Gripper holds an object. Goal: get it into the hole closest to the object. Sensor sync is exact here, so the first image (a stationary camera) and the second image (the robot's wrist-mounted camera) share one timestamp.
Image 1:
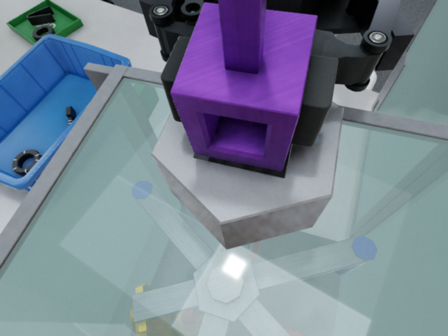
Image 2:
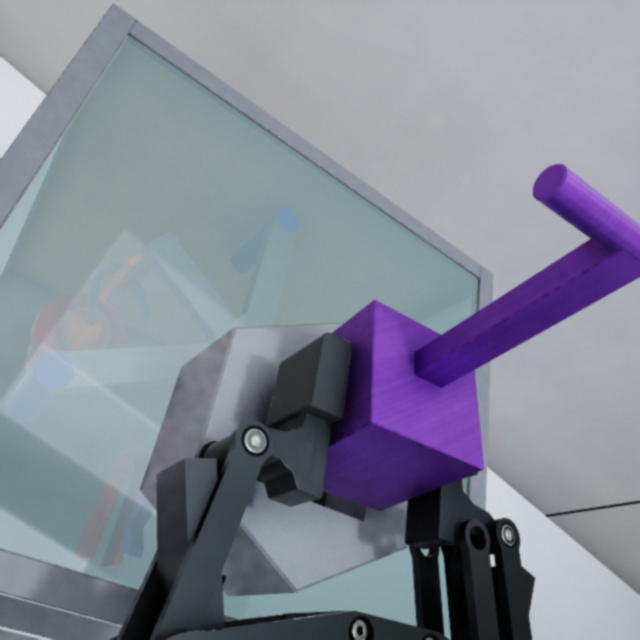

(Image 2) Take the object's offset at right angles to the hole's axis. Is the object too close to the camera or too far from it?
Too far

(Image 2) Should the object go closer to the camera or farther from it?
Closer

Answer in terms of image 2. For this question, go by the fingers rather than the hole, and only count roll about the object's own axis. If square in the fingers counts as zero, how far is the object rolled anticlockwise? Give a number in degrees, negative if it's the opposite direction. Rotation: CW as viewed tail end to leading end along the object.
0

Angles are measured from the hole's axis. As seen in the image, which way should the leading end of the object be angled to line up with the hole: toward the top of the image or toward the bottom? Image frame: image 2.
top

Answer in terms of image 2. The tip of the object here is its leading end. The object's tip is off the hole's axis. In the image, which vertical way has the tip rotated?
Down

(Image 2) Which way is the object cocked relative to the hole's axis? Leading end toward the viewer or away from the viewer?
toward
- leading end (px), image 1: [246, 124]
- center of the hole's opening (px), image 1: [249, 130]
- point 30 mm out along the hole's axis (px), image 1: [249, 64]
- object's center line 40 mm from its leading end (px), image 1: [246, 32]
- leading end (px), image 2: [334, 436]
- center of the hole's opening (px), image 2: [323, 439]
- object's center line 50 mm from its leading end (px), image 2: [485, 348]
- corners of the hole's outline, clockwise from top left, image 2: [284, 359], [378, 406], [364, 521], [256, 480]
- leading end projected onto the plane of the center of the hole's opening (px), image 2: [326, 439]
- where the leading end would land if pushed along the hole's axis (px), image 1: [246, 130]
